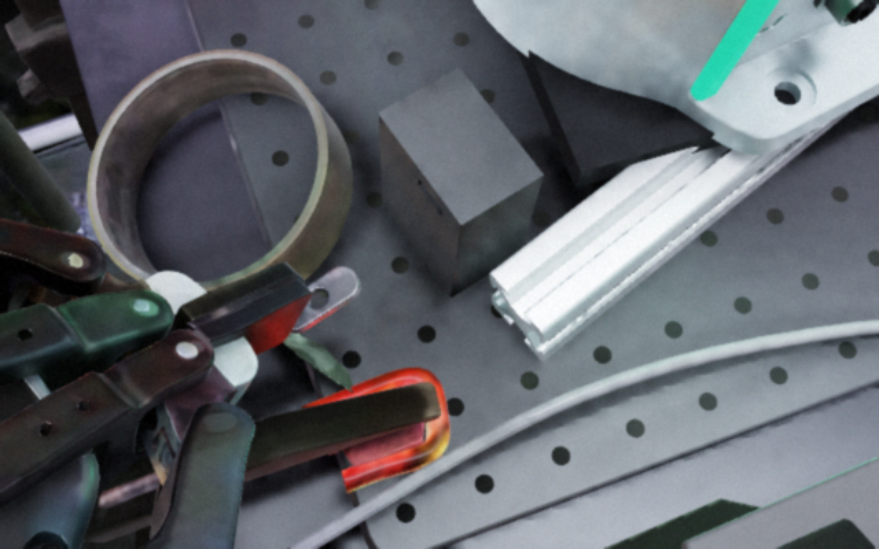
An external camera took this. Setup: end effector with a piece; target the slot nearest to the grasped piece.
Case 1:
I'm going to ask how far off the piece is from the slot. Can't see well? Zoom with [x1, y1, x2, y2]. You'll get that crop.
[230, 110, 540, 420]
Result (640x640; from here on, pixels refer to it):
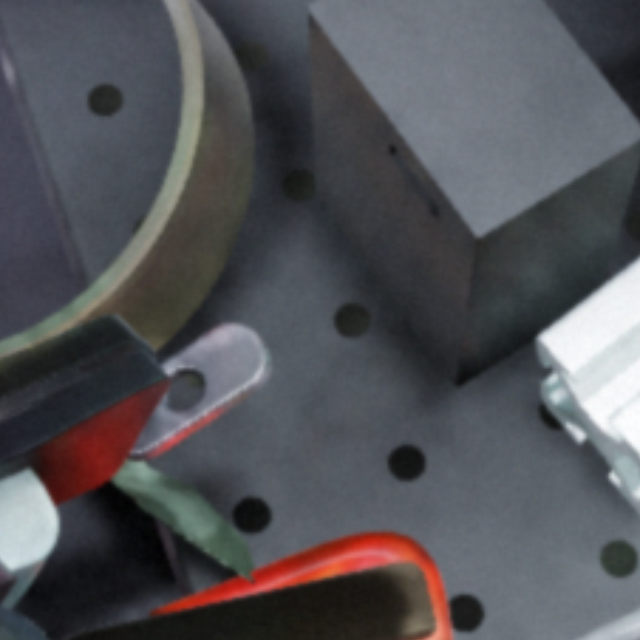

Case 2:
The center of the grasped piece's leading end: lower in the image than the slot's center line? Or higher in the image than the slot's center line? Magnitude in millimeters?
Lower, 8.0 mm

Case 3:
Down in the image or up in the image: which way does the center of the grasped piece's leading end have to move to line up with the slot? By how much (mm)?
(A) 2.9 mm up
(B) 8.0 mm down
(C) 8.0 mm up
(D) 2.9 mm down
C

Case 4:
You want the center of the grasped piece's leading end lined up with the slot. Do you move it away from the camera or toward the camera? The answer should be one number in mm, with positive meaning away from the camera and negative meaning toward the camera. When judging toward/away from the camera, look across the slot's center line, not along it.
5.6

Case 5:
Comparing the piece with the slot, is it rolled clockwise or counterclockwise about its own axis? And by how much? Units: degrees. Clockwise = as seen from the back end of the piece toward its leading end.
Counterclockwise, 5 deg

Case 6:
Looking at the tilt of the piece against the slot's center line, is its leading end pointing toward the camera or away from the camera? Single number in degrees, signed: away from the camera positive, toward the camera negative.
-10

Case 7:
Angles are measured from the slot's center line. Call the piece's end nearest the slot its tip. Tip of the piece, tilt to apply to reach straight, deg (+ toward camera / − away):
-10°

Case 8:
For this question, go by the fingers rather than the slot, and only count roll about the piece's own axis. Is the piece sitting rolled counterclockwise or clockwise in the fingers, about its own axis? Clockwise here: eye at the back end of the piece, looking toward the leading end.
Counterclockwise
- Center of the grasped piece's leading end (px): (262, 342)
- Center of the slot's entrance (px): (413, 181)
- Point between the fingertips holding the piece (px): (121, 391)
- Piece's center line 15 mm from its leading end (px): (165, 404)
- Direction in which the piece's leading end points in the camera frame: [0.84, -0.54, 0.06]
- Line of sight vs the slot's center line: 75 deg
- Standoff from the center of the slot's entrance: 30.3 mm
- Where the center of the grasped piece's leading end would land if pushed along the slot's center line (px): (453, 226)
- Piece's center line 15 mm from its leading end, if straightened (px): (163, 402)
